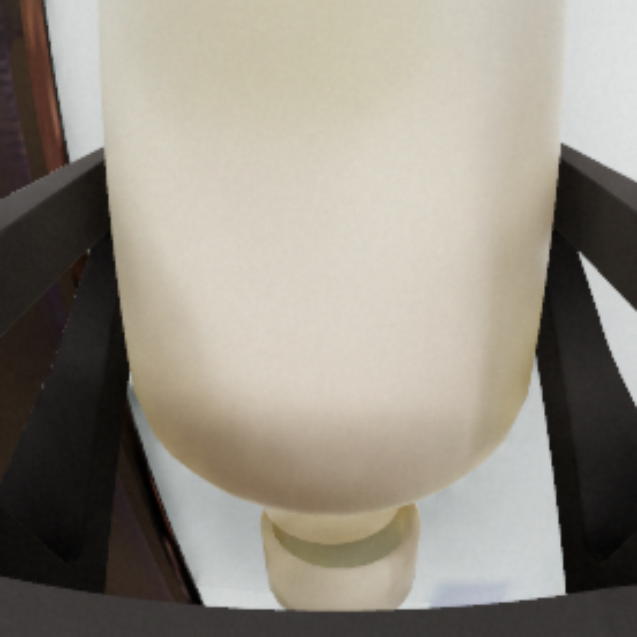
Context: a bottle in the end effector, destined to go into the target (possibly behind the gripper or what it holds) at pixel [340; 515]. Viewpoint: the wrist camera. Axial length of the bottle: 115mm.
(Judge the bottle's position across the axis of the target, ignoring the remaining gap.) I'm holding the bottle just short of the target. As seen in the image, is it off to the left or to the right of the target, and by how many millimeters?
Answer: To the left, 1.8 mm
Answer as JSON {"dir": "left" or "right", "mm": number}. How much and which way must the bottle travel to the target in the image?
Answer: {"dir": "right", "mm": 1.8}
